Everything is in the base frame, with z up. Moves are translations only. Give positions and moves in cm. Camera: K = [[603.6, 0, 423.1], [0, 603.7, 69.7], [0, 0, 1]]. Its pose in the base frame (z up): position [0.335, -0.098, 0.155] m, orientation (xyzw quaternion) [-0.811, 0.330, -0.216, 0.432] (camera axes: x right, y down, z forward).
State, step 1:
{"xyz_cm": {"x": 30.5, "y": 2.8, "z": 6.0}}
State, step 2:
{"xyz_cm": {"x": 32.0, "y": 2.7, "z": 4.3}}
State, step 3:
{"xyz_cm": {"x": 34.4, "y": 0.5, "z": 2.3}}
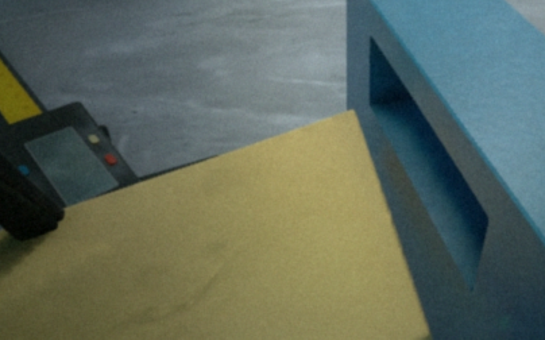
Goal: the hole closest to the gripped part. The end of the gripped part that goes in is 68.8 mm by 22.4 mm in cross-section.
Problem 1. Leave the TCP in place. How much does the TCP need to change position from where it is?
{"x": 0.0, "y": 0.0, "z": 0.0}

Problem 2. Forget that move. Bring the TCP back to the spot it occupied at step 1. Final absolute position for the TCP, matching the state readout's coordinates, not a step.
{"x": 30.5, "y": 2.8, "z": 6.0}
